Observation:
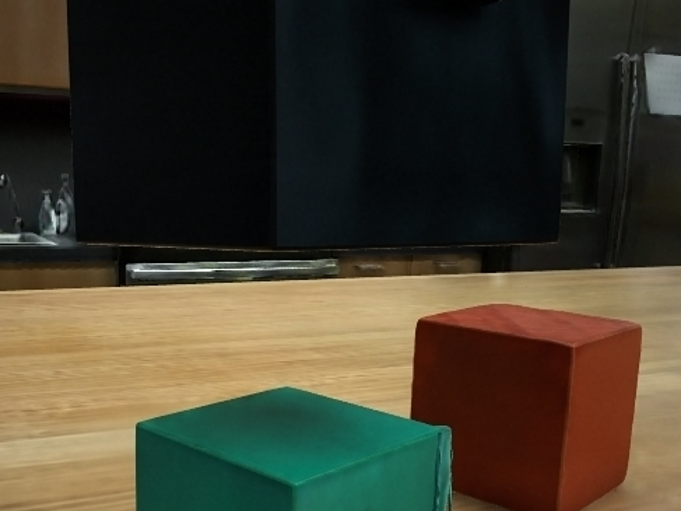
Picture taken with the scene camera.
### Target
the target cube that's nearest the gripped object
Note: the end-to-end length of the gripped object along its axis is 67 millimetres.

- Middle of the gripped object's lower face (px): (306, 244)
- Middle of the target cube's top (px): (292, 424)
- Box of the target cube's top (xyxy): [131, 383, 452, 484]
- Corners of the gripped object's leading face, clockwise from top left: (74, 244), (324, 239), (560, 243), (272, 252)
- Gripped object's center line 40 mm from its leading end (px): (307, 26)
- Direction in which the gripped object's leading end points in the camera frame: [0.01, 0.99, 0.14]
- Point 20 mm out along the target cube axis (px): (295, 325)
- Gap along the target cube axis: 35.5 mm
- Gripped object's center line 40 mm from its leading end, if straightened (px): (313, 23)
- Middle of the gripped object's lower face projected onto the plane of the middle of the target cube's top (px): (300, 421)
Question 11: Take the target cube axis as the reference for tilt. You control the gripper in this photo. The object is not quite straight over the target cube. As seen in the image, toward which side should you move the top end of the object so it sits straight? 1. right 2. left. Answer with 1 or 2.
1
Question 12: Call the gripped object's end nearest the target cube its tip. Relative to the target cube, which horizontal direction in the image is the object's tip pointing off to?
Right
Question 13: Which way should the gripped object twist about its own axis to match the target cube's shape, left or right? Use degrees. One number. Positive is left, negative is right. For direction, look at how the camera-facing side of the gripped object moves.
-8
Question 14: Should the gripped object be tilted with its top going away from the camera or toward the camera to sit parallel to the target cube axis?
Toward
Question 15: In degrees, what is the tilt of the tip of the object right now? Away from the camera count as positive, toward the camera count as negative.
-4°
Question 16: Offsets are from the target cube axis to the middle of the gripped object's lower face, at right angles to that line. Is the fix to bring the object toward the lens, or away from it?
Toward the lens, 1.8 mm.
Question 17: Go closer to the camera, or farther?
Closer.
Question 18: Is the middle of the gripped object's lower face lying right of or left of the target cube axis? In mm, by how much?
Right, 1.6 mm
